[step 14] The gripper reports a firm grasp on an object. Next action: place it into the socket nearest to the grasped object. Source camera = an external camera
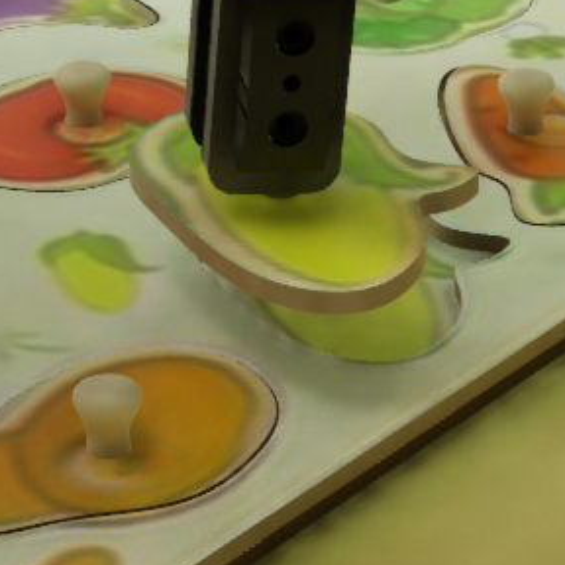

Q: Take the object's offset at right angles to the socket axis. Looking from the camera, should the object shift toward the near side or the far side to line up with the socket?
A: Far side
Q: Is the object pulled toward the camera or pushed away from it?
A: pulled
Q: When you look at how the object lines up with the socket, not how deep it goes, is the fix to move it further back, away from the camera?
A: Yes
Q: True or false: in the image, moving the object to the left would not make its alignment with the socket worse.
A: False
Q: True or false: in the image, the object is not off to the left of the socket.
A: False
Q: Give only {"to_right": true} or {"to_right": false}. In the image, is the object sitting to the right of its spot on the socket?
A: {"to_right": false}
